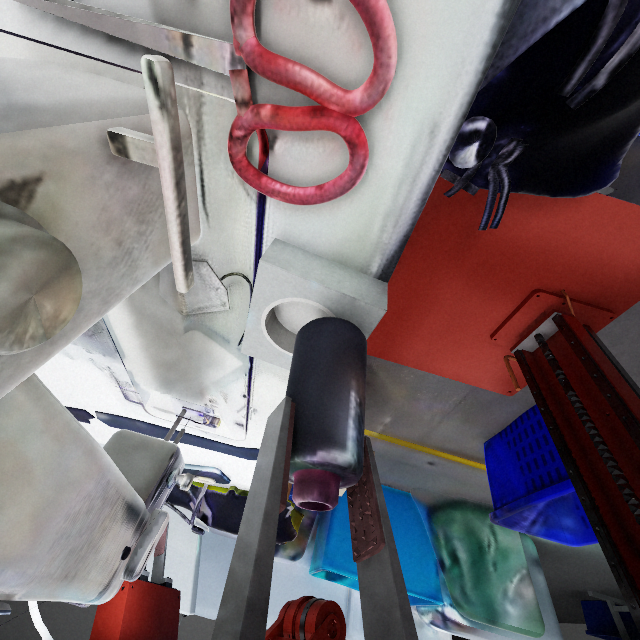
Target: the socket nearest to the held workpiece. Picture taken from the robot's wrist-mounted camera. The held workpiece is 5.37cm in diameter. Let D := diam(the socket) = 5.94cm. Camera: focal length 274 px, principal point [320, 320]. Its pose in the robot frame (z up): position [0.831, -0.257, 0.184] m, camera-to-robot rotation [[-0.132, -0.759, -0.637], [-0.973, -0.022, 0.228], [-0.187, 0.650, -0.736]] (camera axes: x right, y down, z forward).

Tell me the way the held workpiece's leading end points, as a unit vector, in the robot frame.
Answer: [0.03, 0.09, -1.00]
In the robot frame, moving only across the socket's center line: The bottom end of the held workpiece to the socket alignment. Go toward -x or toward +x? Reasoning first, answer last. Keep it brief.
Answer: Move to the right ≈ -24.3 mm, along [-0.33, -0.94, 0.00]
Move away from the viewer ≈ 4.4 mm, along [-0.94, 0.33, 0.00]
x: -24.3 × -0.33 + 4.4 × -0.94 = 3.9 mm
Answer: +x
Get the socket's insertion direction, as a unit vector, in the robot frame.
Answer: [0.00, 0.00, -1.00]
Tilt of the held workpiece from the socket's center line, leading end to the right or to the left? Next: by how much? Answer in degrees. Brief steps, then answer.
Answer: Leading end at [331, 341]
50 mm back along its center line: [325, 399]
If it were straight, that would be at [318, 397]
The difference has a component of 7.2 px to the right
At about 1.59 px/mm, that's 7.2 / 1.59 = 4.5 mm
Its tail end leans asin(4.5 / 50) = 5° that way, so its leading end points to the left
Answer: Left, 5°
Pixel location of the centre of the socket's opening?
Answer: [301, 331]
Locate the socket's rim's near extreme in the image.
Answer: [307, 303]
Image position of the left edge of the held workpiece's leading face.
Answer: [298, 334]
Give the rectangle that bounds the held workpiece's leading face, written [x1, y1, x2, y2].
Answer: [297, 316, 365, 362]
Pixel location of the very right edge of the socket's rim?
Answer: [337, 341]
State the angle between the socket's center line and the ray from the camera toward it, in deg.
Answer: 46°
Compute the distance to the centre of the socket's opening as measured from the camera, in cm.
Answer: 21.6 cm
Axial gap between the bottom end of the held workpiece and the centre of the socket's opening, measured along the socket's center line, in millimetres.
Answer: 5.3 mm
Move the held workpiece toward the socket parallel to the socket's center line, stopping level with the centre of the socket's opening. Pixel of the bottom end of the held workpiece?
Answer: [332, 336]
